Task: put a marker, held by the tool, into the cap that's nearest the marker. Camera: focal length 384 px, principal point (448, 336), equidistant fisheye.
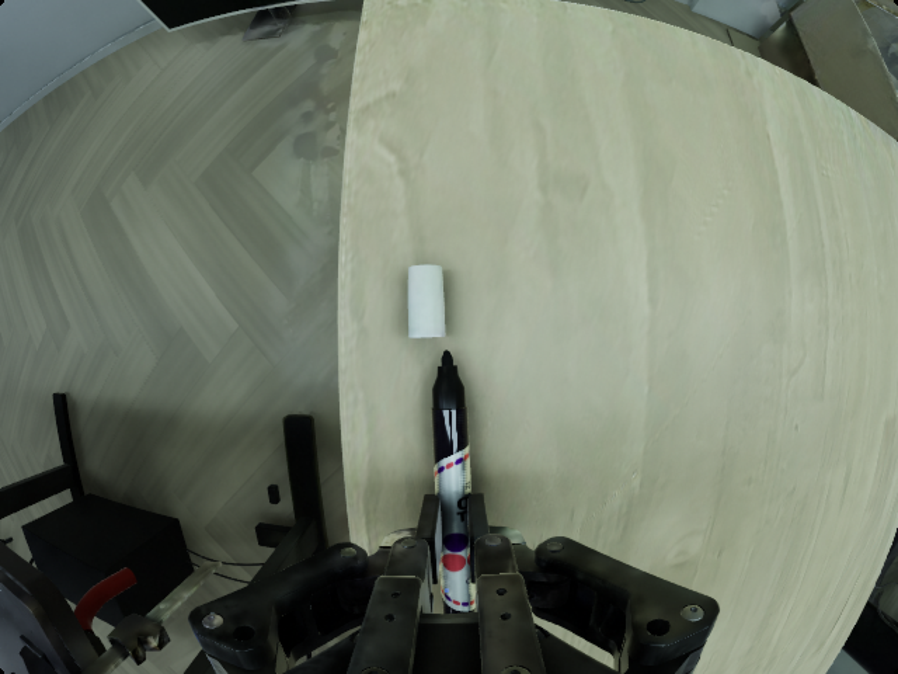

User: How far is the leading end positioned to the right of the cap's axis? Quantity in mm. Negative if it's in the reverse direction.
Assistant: 8

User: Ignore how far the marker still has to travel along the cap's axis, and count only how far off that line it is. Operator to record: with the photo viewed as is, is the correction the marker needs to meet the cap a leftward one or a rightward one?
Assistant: Leftward

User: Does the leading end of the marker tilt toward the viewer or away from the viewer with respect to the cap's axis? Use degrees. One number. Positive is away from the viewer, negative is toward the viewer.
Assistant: 5

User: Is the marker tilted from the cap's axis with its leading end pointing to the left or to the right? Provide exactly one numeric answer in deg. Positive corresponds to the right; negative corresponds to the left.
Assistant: -1

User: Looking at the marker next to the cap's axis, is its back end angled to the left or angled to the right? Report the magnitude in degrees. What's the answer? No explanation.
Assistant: 1° right

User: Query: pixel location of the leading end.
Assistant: (446, 349)

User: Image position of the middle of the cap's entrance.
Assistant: (427, 336)

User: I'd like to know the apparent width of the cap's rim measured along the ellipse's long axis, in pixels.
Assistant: 36

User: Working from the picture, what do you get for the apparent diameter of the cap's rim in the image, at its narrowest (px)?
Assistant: 1

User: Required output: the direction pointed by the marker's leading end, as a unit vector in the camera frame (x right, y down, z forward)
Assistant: [-0.05, -1.00, 0.07]

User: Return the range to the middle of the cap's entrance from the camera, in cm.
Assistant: 15.1 cm

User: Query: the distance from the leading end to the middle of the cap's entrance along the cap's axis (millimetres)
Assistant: 6

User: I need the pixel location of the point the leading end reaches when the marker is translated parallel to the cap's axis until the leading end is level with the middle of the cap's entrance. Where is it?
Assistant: (446, 336)

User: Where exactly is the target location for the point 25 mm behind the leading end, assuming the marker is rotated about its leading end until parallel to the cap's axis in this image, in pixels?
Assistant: (448, 410)
